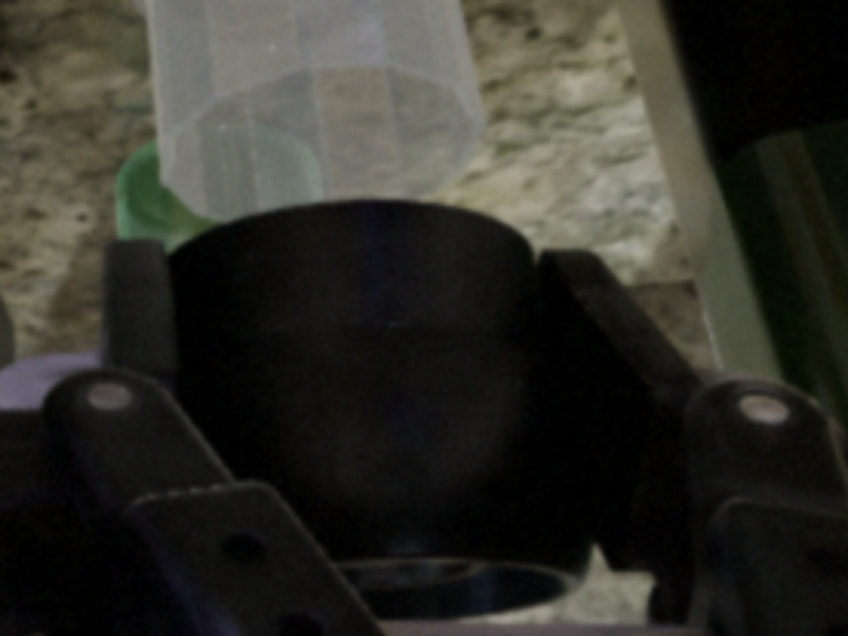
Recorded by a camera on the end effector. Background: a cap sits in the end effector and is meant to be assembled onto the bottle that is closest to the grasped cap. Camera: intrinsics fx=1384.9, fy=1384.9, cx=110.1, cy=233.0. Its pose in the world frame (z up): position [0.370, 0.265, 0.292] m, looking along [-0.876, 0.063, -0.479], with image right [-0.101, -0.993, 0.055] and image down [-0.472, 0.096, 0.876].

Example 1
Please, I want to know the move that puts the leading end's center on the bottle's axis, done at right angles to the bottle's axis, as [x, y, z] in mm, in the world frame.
[4.8, 0.7, 0.0]

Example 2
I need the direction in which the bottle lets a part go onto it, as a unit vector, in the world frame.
[0.00, 0.00, -1.00]

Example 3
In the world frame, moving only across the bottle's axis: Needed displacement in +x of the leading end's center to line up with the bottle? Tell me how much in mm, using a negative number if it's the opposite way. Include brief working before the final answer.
Move right ≈ -0.2 mm, along [0.11, -0.99, 0.00]
Move away from the camera ≈ -4.9 mm, along [-0.99, -0.11, 0.00]
x: -0.2 × 0.11 + -4.9 × -0.99 = 4.8 mm
=> 4.8

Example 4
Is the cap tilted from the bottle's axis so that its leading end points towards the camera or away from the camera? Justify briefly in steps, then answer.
Leading end at (339, 278)
30 mm back along its center line: (359, 517)
If it were straight, that would be at (374, 511)
The difference has a component of 5.5 px away from the camera
At about 2.49 px/mm, that's 5.5 / 2.49 = 2.2 mm
Its rear end leans asin(2.2 / 30) = 4° that way, so its leading end points towards the camera
=> Towards

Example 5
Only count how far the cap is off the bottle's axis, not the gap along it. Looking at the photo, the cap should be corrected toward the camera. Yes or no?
Yes

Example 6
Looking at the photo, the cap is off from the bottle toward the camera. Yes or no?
No
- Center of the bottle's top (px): (319, 154)
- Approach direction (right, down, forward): [-0.05, -0.88, 0.48]
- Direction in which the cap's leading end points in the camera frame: [-0.01, -0.91, 0.40]
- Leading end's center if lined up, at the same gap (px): (335, 261)
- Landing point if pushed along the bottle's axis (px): (323, 173)
